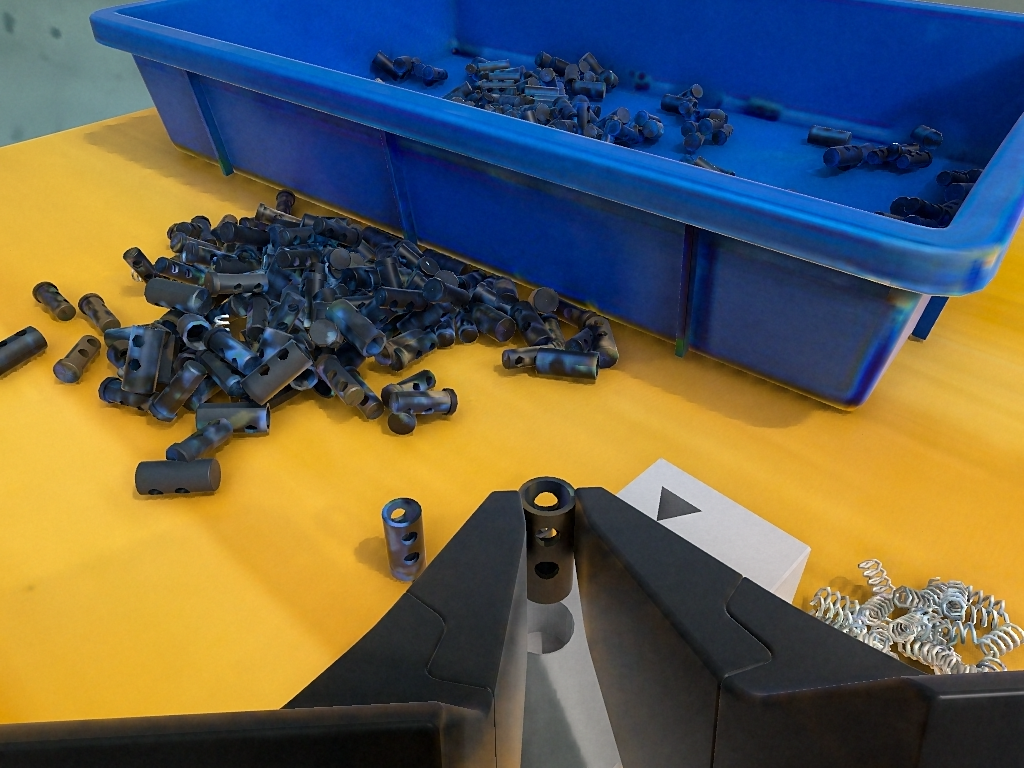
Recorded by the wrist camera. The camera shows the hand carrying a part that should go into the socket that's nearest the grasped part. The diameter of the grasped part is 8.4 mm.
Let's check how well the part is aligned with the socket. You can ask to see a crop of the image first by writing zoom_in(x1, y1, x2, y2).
zoom_in(410, 408, 770, 768)
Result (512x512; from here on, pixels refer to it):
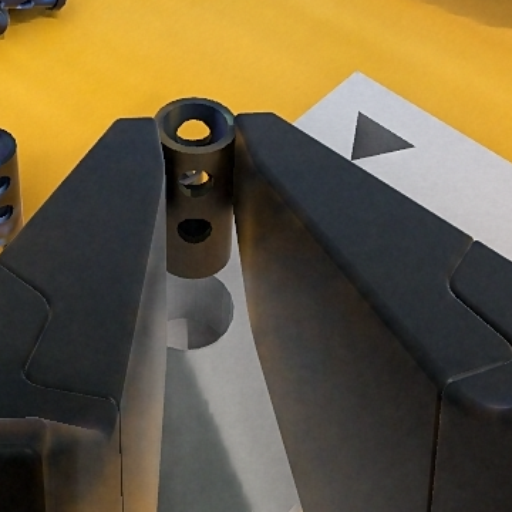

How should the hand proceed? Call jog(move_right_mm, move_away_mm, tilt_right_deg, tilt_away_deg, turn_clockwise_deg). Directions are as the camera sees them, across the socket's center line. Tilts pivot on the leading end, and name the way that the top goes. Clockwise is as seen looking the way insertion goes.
jog(-0.5, 3.2, 0, -6, 0)
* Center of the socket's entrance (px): [186, 307]
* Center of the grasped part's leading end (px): [192, 251]
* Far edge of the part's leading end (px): [192, 222]
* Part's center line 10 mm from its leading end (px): [193, 183]
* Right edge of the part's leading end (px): [231, 252]
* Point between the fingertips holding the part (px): [184, 165]
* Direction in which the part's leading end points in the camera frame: [0.01, 0.84, 0.54]
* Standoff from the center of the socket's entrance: 0.0150 m
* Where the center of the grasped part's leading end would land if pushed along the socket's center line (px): [190, 330]
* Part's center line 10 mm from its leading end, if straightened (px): [193, 190]
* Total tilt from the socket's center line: 6°
